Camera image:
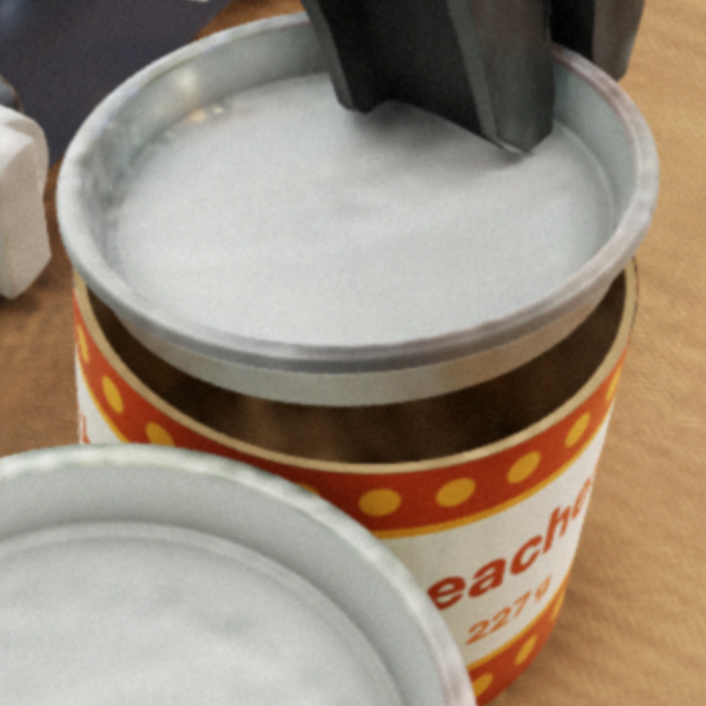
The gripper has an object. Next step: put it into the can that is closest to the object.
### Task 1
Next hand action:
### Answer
Tilt the object's top 6.9° to the right and 6.0° toward the viewer, pivoting on its lower end. Shift the object 1.1 mm away from the viewer. Then slide it straight in.
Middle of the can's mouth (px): (353,258)
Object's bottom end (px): (356,228)
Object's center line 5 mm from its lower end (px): (354,193)
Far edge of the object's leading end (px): (373,81)
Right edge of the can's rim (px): (627,284)
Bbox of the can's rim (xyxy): [84, 84, 625, 468]
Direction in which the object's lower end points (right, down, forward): [0.10, 0.78, 0.61]
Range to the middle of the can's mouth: 24.0 cm
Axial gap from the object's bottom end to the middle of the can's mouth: 5.9 mm
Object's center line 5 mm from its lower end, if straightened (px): (359,196)
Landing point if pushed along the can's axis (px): (353,265)
